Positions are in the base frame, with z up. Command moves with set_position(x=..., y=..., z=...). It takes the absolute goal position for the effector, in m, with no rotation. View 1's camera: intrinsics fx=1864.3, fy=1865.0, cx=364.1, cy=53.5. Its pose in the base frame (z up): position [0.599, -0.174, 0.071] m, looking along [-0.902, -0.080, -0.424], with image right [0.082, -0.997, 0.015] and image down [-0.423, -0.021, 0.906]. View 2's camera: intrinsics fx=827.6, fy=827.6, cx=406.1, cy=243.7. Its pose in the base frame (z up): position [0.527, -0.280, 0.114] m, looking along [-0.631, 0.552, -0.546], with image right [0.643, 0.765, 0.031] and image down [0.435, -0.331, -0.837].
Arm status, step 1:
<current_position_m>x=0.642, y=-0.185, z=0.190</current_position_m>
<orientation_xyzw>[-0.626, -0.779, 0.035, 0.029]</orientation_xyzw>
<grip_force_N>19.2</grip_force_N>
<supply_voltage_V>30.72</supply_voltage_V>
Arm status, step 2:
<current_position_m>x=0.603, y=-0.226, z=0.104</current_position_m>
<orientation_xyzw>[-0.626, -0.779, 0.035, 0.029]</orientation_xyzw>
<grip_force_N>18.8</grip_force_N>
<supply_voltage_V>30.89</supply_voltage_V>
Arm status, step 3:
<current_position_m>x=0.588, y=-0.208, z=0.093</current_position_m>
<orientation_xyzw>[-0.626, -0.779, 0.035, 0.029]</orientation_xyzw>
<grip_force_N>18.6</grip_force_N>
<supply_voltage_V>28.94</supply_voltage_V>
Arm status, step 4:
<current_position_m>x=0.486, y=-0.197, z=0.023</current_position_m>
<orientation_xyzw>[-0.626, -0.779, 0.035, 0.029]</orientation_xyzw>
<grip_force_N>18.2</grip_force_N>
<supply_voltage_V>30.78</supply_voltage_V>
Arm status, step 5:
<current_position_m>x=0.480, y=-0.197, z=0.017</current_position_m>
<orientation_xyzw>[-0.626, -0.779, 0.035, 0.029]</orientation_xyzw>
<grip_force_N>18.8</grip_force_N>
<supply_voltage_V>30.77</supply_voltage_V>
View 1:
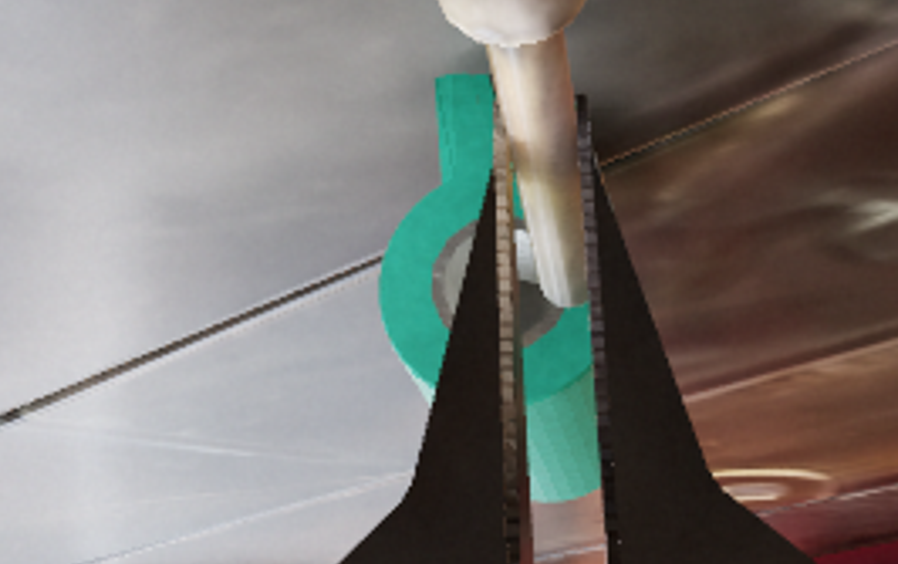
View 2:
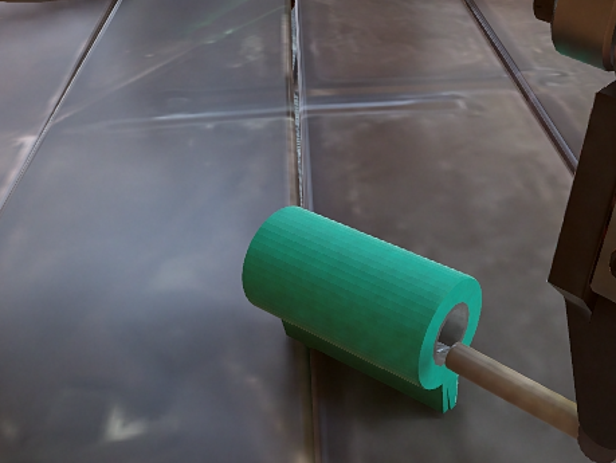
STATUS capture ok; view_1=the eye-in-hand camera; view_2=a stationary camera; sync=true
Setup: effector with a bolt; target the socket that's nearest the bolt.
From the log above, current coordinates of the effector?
x=0.480, y=-0.197, z=0.017
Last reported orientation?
[-0.626, -0.779, 0.035, 0.029]
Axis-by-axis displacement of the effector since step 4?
x=-0.006, y=0.000, z=-0.006
